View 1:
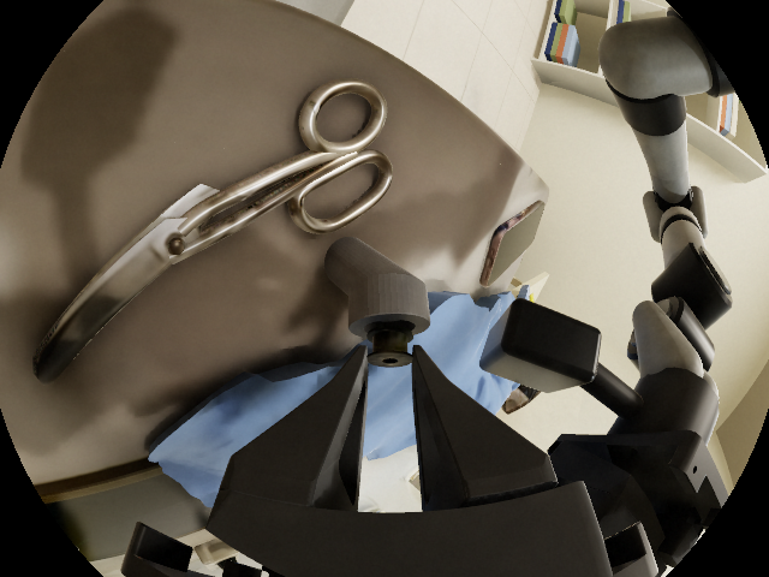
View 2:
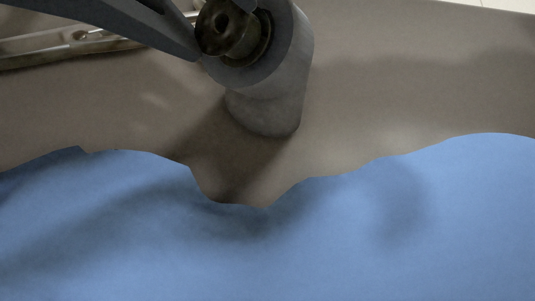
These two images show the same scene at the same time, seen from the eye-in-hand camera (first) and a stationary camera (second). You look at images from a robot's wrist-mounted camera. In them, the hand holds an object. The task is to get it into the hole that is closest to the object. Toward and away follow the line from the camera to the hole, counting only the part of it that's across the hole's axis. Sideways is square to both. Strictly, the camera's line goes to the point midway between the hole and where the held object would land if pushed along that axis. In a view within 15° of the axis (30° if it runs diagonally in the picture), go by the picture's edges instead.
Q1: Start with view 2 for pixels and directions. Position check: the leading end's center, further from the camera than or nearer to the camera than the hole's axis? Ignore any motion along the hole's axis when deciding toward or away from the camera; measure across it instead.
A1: nearer
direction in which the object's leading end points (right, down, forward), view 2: [0.54, 0.16, 0.82]
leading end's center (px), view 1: (390, 335)
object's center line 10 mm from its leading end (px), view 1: (390, 357)
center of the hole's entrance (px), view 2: (243, 34)
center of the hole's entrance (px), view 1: (389, 328)
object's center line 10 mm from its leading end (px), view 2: (223, 24)
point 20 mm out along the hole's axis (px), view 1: (392, 374)
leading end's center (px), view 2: (243, 37)
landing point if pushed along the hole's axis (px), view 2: (247, 39)
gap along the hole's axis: 3 mm
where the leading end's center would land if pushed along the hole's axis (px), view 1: (390, 330)
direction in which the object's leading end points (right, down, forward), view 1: [0.01, -0.84, 0.55]
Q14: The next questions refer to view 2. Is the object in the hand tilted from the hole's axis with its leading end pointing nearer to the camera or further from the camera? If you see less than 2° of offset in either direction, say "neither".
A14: nearer
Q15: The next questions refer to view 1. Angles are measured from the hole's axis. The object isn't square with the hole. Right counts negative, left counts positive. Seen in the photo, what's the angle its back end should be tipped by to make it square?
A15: -3°
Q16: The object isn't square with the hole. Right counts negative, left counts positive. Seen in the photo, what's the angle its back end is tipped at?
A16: 3°
